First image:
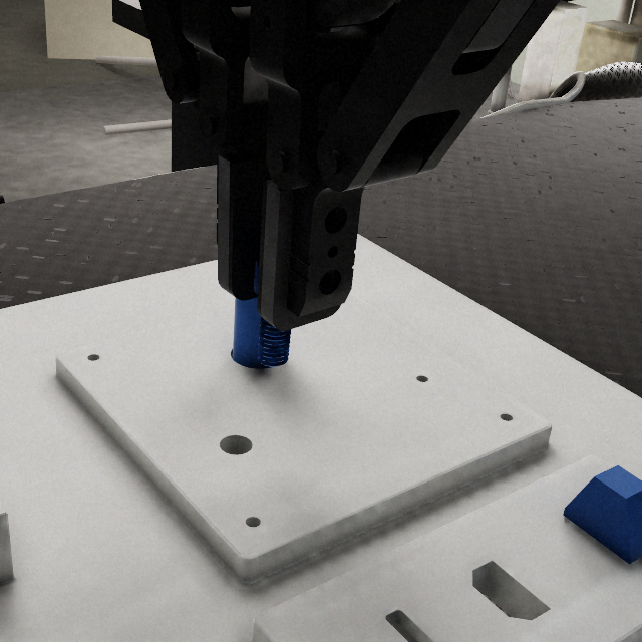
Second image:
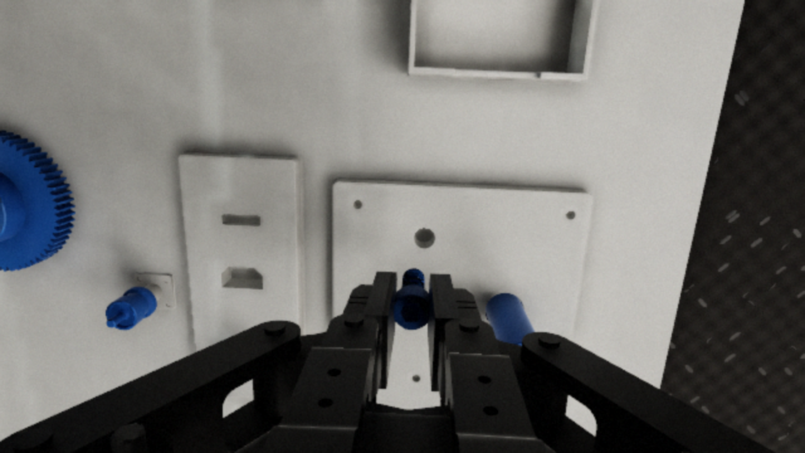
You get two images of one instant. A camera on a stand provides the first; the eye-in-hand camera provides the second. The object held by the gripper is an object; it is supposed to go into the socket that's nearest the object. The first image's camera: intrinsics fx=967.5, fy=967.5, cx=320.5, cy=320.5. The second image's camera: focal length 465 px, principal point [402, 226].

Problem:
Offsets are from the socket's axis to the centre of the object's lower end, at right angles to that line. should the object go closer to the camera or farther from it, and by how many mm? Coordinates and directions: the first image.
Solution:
closer to the camera, 1.1 mm
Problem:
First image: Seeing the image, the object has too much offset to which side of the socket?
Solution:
The right
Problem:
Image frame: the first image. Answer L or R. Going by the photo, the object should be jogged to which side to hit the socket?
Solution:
L
